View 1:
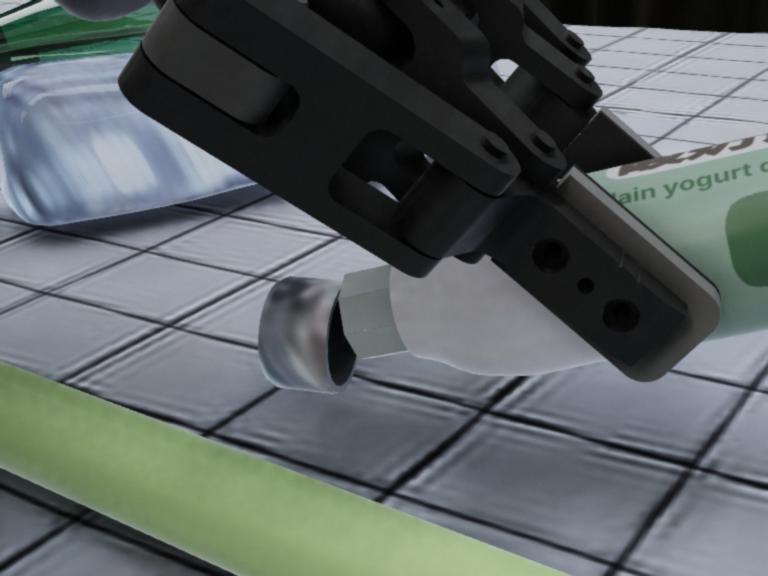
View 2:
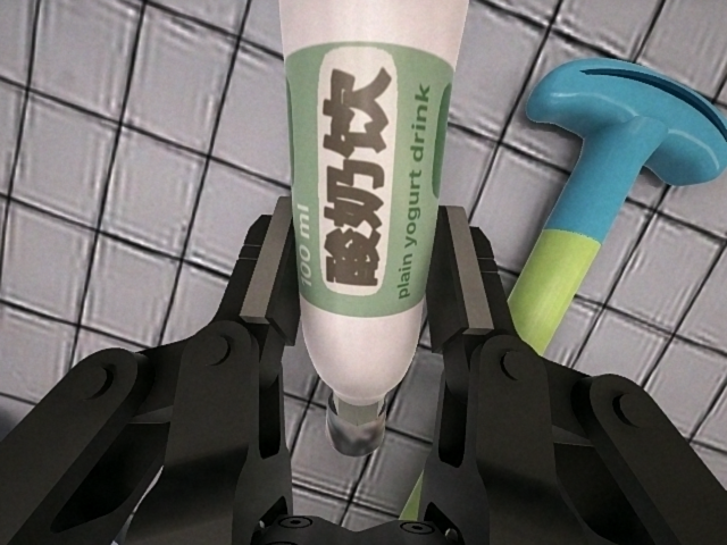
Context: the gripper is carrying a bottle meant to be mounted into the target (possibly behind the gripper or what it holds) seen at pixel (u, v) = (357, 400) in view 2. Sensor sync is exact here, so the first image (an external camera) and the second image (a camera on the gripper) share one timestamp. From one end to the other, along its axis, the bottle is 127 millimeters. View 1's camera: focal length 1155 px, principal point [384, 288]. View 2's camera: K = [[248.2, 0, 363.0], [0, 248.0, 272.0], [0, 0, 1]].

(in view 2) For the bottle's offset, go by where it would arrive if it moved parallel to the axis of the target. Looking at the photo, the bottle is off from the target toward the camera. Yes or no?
Yes
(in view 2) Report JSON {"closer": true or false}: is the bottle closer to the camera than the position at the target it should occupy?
{"closer": true}
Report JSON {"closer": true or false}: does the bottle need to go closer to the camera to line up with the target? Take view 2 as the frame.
{"closer": false}
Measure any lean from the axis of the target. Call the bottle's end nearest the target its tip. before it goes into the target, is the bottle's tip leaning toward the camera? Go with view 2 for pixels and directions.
no
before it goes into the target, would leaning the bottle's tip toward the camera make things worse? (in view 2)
no
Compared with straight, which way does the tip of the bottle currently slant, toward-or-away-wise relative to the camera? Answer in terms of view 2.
Away from the camera
